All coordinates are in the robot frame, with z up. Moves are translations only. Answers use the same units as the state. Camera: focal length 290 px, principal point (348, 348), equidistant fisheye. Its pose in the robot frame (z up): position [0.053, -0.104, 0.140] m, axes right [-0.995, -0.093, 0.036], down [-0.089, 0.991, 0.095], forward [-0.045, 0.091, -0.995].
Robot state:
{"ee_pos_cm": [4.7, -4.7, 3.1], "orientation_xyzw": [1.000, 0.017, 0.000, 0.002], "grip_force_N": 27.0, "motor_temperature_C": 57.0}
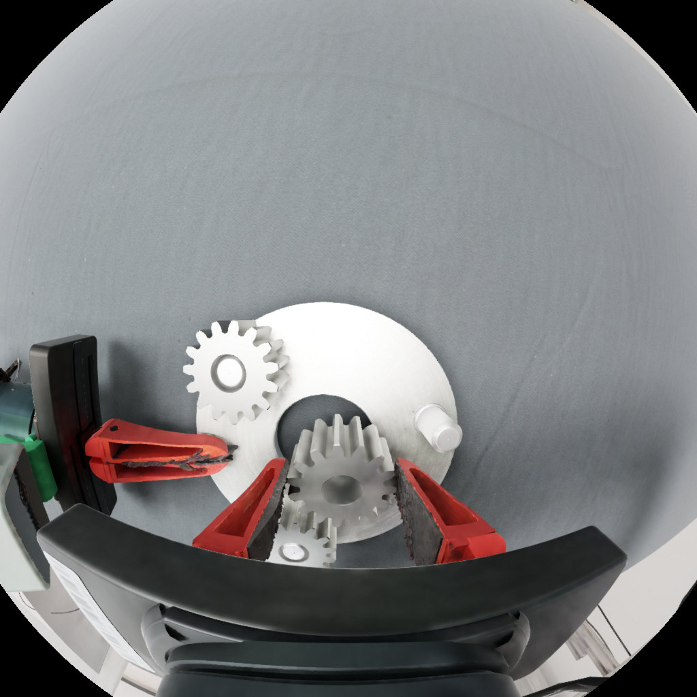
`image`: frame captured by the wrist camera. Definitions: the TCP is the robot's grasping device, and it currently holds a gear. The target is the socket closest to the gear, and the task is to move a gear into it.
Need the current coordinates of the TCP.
[4.7, -4.7, 3.1]

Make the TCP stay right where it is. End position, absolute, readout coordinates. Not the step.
[4.7, -4.7, 3.1]
